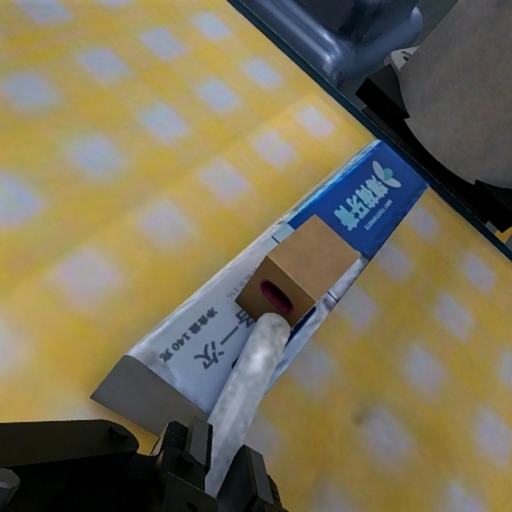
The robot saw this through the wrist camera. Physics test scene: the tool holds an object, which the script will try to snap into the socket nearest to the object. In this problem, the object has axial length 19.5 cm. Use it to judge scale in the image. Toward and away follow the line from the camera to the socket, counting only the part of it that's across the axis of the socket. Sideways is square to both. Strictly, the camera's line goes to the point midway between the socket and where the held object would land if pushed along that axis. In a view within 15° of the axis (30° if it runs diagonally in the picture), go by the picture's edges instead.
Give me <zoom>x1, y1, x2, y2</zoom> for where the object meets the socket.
<zoom>170, 270, 340, 440</zoom>
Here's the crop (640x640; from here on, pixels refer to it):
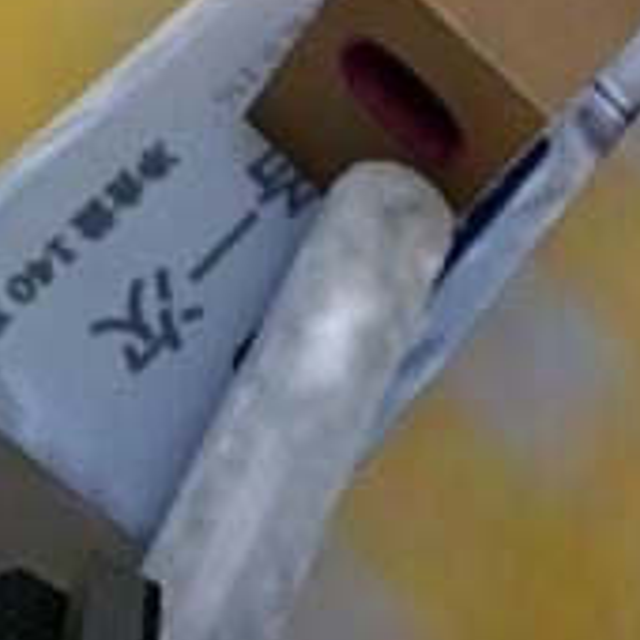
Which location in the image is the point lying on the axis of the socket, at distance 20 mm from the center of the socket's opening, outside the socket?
(289, 206)
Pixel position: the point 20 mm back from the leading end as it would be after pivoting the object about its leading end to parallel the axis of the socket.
(303, 284)
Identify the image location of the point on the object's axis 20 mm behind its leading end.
(337, 321)
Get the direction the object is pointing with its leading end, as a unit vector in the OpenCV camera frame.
[0.41, -0.68, 0.61]
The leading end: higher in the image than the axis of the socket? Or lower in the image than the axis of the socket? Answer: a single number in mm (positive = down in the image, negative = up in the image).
6.6
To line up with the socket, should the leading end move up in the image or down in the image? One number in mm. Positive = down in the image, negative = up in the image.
-6.6
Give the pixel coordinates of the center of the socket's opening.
(400, 101)
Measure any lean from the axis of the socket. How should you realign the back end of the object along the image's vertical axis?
Tilt it up
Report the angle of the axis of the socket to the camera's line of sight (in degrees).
51
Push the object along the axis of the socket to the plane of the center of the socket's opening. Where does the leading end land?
(422, 165)
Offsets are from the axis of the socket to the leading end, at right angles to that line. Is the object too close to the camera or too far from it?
Too far
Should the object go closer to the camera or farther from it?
Closer
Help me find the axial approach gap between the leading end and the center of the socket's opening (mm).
1.9
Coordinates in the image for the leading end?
(412, 175)
